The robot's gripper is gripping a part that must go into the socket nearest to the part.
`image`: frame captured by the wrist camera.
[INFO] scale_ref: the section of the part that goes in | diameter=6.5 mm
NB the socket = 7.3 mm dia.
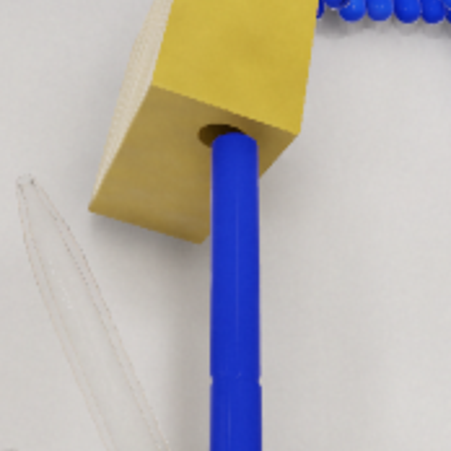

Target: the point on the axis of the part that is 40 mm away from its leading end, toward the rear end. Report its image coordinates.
(235, 429)
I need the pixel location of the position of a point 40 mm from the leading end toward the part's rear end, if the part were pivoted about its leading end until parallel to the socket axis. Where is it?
(182, 422)
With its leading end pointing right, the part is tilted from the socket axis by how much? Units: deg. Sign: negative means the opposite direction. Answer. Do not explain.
-9.5
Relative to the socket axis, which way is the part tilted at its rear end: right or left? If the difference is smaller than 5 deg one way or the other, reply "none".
Right
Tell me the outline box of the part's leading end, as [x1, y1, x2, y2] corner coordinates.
[211, 132, 258, 155]
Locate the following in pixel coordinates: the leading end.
(234, 144)
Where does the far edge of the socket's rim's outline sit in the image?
(221, 151)
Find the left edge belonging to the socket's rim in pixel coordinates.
(197, 133)
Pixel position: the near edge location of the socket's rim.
(226, 124)
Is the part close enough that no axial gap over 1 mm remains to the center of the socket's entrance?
Yes
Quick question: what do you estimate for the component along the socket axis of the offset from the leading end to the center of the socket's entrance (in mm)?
0.6 mm
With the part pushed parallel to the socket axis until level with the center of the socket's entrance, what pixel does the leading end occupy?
(235, 140)
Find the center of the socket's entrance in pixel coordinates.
(223, 138)
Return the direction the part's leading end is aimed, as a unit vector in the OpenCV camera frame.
[0.00, -0.94, 0.34]
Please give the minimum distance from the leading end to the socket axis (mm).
1.7 mm
